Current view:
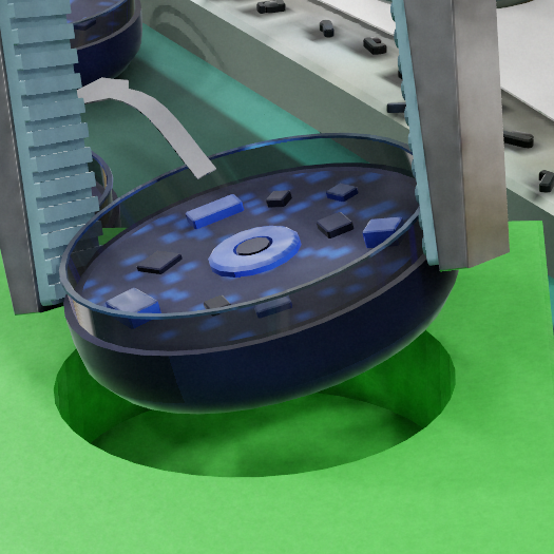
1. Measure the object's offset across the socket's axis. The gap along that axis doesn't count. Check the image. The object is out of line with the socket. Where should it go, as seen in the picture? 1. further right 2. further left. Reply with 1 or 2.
2
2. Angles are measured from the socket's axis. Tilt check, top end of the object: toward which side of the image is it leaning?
Left
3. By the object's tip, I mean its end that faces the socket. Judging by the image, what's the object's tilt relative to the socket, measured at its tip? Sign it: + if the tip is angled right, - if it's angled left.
13°
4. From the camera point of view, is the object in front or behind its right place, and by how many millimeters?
Behind, 3.0 mm
